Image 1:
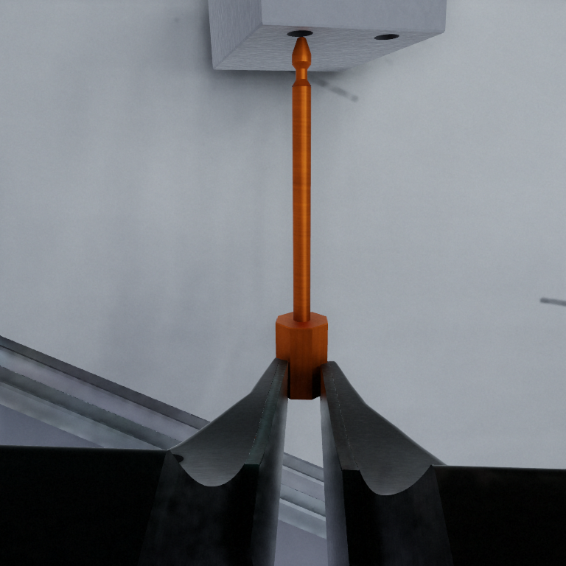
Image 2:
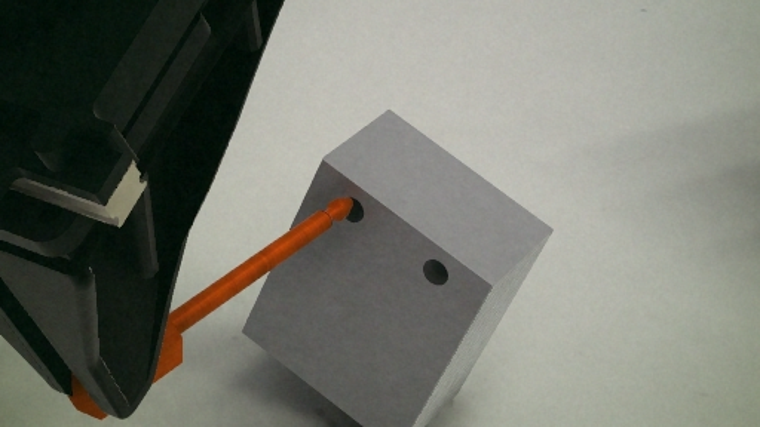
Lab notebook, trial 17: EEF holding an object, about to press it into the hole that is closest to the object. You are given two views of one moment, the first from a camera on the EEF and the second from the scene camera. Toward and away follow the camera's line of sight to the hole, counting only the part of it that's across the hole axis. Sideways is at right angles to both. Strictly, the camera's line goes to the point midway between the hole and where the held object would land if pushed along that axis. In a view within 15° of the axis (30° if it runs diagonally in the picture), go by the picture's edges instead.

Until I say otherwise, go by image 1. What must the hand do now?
Move the object 3.1 mm away from the viewer. Then slide it straight in.

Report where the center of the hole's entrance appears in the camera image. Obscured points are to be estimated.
[300, 33]

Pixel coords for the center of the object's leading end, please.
[301, 37]

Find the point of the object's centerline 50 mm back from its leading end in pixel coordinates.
[301, 234]

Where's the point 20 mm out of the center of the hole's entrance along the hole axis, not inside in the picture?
[302, 115]

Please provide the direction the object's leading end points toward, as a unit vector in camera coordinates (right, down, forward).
[-0.01, -0.97, -0.25]

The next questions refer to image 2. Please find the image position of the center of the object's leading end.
[350, 201]

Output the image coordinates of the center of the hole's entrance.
[351, 209]

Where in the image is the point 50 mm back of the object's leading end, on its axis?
[225, 288]

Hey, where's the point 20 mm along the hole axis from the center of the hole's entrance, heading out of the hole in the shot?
[306, 245]

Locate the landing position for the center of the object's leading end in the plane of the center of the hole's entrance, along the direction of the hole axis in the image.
[353, 198]

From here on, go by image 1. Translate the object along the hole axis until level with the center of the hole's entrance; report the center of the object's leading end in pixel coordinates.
[301, 30]
